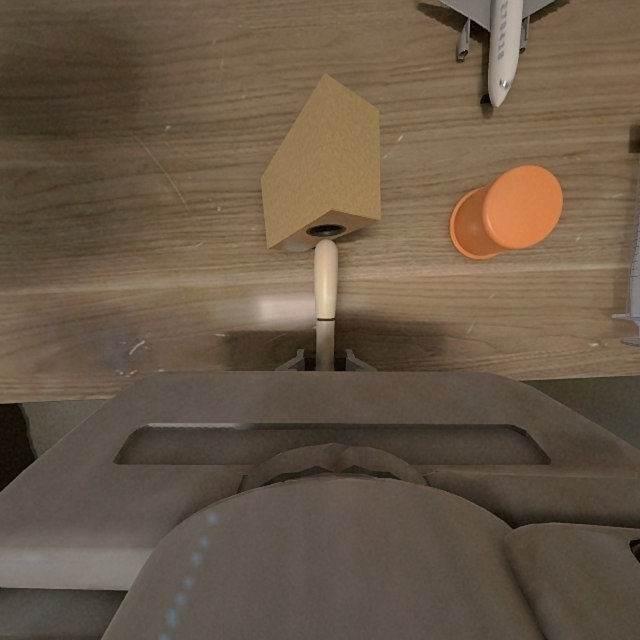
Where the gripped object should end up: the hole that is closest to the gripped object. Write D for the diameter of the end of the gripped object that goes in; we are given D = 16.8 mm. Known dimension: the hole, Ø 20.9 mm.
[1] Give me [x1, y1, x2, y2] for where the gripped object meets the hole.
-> [240, 210, 370, 340]
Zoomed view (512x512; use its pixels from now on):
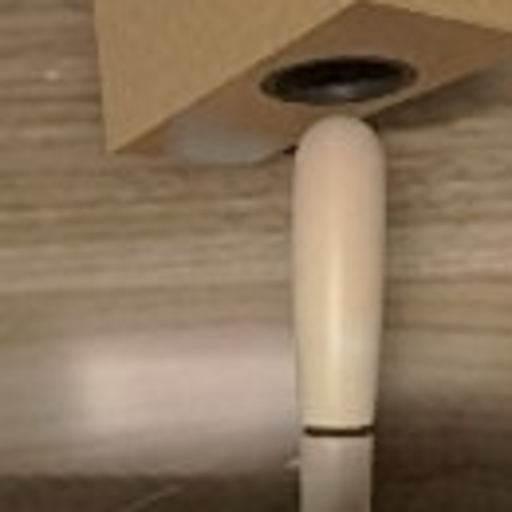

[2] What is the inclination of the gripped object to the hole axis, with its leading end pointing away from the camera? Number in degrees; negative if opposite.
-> -1

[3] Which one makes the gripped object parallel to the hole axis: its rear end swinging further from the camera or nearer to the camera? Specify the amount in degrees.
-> 1° nearer

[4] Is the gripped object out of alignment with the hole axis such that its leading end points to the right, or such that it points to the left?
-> right

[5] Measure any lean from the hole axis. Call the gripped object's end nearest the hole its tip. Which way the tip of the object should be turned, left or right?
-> It should be turned to the left.

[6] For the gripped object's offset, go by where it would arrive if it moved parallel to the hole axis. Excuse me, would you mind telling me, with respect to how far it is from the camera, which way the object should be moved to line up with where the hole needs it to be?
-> Nearer the camera
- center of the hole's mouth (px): (338, 82)
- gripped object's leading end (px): (340, 116)
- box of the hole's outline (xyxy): [272, 60, 404, 101]
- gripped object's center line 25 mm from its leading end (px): (338, 261)
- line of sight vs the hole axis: 74°
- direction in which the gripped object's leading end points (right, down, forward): [0.01, -0.99, -0.17]
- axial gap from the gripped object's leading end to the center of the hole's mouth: 1.6 mm
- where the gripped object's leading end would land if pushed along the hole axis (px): (339, 107)
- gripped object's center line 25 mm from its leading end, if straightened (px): (347, 261)
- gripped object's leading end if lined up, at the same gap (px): (339, 93)
